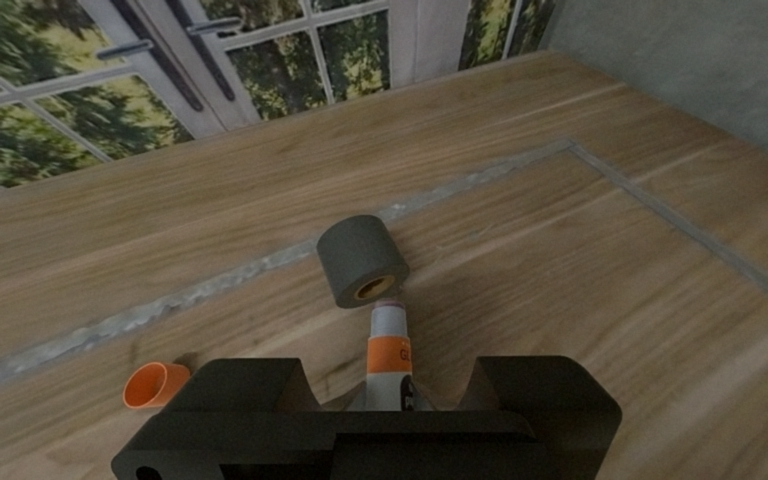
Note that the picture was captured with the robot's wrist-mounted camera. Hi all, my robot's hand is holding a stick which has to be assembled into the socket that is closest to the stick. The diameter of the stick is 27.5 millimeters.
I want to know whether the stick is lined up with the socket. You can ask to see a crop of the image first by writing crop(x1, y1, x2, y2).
crop(300, 240, 490, 430)
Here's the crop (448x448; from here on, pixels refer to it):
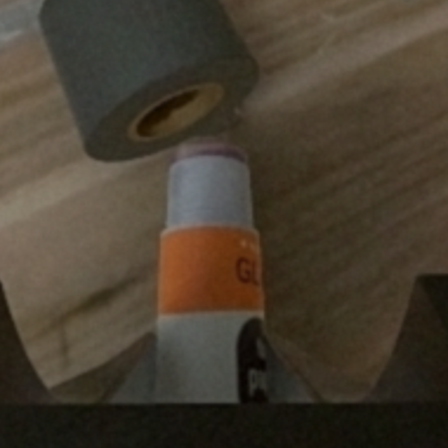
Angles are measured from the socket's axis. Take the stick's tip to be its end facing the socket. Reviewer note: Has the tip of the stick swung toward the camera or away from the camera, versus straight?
The tip has swung 9° away from the camera.
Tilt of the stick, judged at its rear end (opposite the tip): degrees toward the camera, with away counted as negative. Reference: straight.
9°
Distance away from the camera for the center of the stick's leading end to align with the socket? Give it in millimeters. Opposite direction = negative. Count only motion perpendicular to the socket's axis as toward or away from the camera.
0.3
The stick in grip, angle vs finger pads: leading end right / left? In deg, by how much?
0°
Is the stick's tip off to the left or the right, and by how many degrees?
The right, 24°
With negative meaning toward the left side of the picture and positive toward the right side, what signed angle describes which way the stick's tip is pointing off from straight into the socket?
+24°
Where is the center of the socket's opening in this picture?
(176, 113)
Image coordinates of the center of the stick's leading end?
(208, 152)
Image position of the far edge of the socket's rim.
(183, 126)
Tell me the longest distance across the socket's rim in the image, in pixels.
88 px
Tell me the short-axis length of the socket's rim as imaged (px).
30 px
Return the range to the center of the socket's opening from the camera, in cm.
18.3 cm
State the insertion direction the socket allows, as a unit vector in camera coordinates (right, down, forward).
[-0.43, -0.76, 0.49]
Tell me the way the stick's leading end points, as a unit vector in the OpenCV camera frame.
[0.00, -0.79, 0.61]
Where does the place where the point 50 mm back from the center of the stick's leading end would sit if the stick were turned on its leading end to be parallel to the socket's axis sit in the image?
(291, 321)
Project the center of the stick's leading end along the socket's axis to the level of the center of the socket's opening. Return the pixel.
(186, 108)
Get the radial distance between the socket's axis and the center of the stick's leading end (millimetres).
3.6 mm
